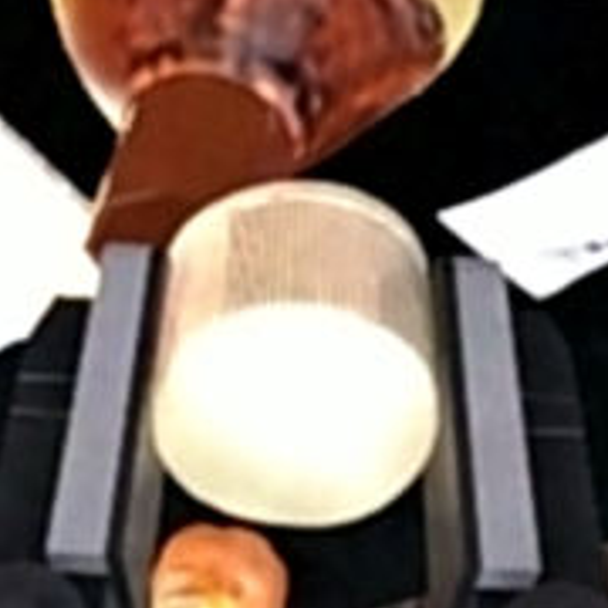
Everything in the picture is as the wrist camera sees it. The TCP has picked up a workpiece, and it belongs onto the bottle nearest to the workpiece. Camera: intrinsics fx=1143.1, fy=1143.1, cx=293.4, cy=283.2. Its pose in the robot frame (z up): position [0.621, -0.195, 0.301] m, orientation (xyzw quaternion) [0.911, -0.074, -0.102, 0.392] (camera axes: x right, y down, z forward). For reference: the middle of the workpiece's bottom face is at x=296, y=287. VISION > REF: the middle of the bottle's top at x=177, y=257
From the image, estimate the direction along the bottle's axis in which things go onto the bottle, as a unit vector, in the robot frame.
[0.00, 0.00, -1.00]
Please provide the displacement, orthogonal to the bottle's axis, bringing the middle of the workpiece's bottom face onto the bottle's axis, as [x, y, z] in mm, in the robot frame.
[-15.6, 1.6, 0.0]
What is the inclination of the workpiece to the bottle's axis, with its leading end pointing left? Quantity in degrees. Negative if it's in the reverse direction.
+3
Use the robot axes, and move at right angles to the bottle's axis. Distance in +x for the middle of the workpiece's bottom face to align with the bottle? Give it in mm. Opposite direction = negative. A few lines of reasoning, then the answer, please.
Move right ≈ -15.0 mm, along [0.92, -0.39, 0.00]
Move away from the camera ≈ 4.6 mm, along [-0.39, -0.92, 0.00]
x: -15.0 × 0.92 + 4.6 × -0.39 = -15.6 mm
So: -15.6
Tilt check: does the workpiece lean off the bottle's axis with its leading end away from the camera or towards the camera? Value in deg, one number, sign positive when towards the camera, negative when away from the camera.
-15
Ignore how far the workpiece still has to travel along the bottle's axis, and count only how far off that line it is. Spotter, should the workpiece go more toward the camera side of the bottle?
No
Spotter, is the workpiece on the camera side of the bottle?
Yes
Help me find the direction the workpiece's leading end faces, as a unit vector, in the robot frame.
[-0.16, -0.21, -0.96]
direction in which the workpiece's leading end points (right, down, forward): [0.02, -0.55, 0.84]
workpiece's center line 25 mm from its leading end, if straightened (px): x=266, y=461
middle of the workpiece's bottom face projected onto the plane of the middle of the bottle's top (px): x=301, y=259
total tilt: 15°
